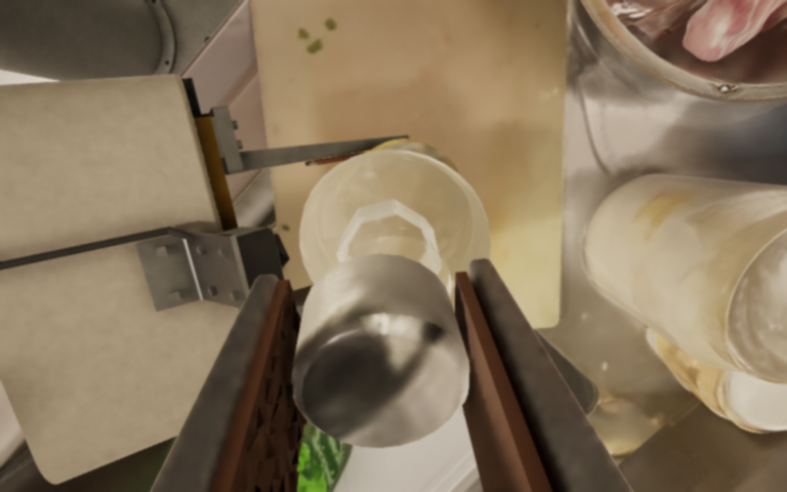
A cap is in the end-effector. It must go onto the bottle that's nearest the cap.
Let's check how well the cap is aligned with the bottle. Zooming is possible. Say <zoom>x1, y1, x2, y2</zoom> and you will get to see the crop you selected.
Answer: <zoom>230, 90, 580, 440</zoom>
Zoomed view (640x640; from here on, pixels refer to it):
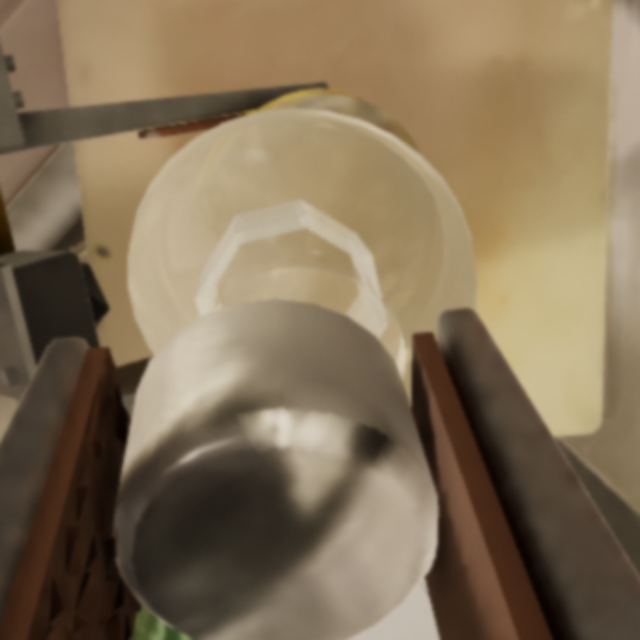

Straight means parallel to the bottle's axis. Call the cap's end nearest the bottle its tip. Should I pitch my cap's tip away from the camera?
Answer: Yes.

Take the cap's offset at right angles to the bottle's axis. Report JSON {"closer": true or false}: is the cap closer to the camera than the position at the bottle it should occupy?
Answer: {"closer": false}

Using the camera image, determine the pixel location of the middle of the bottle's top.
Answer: (291, 312)

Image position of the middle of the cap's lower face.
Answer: (271, 417)

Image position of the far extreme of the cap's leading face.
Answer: (282, 516)

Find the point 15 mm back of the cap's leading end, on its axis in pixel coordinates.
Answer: (277, 517)

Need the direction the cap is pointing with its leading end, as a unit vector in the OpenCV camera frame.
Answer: [-0.07, -0.48, 0.87]

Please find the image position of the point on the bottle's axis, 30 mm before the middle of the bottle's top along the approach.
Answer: (305, 401)

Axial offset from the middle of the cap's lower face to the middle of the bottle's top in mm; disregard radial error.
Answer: 15 mm

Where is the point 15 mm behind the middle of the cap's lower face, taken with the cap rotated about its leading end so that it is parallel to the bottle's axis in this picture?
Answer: (274, 481)

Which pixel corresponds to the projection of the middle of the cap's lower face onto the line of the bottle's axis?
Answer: (297, 350)

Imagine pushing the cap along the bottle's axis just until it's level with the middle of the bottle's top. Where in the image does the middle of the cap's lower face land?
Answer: (269, 370)
